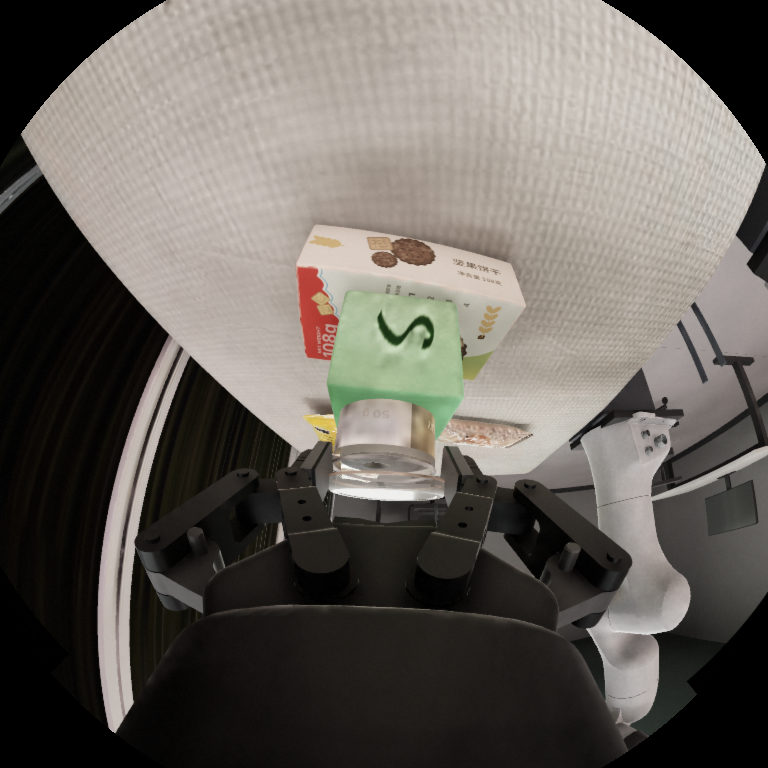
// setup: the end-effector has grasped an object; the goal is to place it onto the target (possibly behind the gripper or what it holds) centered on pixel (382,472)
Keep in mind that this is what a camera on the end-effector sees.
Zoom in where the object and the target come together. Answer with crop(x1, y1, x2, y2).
crop(310, 330, 530, 550)
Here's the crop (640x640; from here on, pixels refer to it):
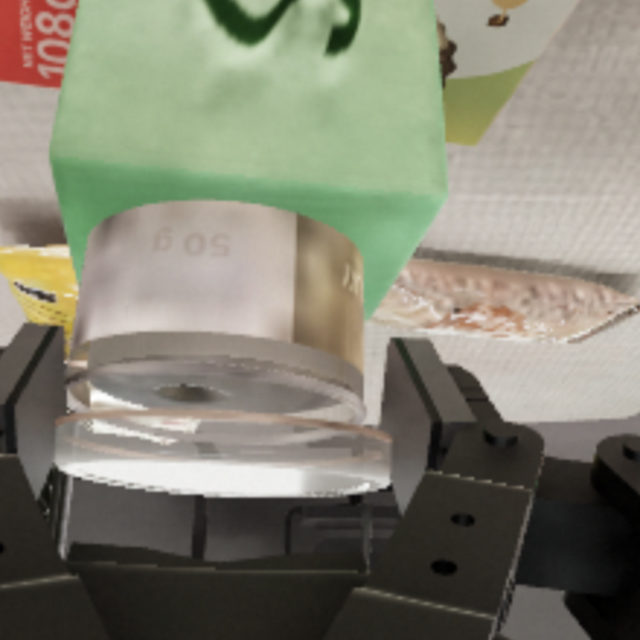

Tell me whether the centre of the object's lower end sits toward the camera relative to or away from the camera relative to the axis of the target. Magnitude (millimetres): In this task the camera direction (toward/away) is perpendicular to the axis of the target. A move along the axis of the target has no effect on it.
Unclear from this view: probably between 8.0 mm toward and 3.0 mm away. A closer look or another angle would help.

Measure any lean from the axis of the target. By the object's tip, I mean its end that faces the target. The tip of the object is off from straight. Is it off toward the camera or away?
toward

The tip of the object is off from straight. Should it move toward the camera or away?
away

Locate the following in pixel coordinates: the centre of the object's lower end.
(224, 440)

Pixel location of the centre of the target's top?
(212, 415)

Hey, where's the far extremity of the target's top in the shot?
(210, 444)

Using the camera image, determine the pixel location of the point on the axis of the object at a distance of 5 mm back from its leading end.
(223, 467)

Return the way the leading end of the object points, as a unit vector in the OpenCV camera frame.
[0.06, -0.89, 0.45]

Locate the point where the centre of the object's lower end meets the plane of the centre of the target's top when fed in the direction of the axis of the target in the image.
(227, 409)

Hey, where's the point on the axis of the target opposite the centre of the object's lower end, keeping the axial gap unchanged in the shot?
(209, 445)
